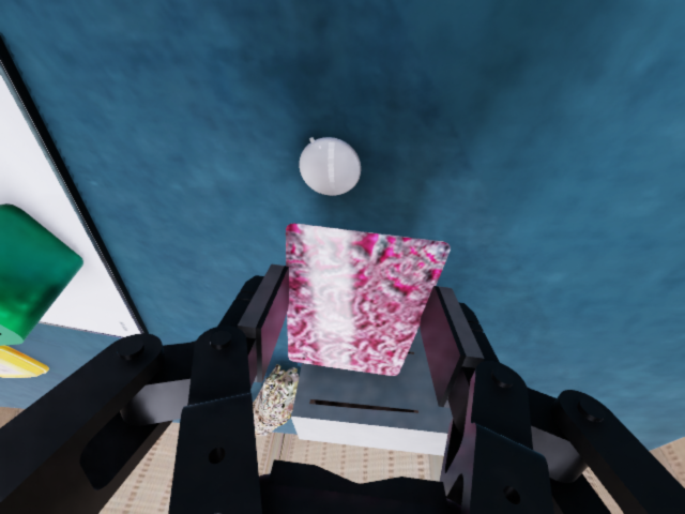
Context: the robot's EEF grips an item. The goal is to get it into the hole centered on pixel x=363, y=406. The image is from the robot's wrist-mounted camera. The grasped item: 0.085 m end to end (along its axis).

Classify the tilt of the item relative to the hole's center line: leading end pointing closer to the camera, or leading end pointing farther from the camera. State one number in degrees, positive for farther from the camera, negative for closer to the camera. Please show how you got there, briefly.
If it were straight, the item would be seen about 24° from end-on
It's seen about 31° from end-on
Its rear end leans 31 - 24 = 7° farther from the camera, so its leading end points closer to the camera
=> -7
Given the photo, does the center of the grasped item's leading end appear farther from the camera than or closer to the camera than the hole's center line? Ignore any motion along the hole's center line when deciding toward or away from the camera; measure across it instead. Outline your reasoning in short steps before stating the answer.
Leading end at (342, 368), hole at (363, 406)
Gap along the axis ≈ 34.1 mm
Pushed straight in, it lands at (342, 393)
Its miss has a component of 11.0 px farther from the camera
Scale that way ≈ 1.79 px/mm
Offset = 11.0 / 1.79 = 6.1 mm
=> farther
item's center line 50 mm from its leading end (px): (355, 303)
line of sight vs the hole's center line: 19 degrees
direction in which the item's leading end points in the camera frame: [-0.10, 0.77, 0.63]
